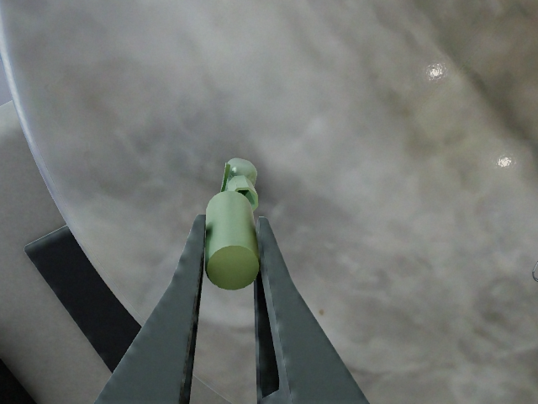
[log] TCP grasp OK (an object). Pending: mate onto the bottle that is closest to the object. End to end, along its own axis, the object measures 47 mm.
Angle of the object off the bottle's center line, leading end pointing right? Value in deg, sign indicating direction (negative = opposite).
0.0
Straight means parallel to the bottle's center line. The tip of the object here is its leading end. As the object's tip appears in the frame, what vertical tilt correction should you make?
Tip tilted down
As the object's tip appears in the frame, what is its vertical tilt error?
Tip tilted up
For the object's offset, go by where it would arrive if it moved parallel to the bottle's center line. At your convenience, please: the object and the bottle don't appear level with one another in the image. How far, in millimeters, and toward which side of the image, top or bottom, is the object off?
Toward the top, 1.3 mm
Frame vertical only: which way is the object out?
Toward the top
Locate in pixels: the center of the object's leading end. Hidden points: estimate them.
[229, 211]
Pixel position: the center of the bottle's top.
[243, 201]
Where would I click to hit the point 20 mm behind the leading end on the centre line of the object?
[230, 231]
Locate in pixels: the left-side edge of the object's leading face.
[206, 212]
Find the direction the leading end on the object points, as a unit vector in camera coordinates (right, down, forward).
[-0.13, -0.37, 0.92]
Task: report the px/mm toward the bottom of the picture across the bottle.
1.9
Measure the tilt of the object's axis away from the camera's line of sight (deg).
23.3
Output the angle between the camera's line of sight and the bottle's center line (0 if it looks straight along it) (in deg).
12.8
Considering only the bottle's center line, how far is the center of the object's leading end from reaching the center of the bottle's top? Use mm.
Hard to tell when looking along the axis: probably 25 to 45 mm. A look from the side would settle it.
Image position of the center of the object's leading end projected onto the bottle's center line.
[247, 214]
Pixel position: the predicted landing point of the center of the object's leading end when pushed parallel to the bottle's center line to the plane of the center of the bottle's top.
[228, 199]
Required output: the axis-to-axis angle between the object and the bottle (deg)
9.3
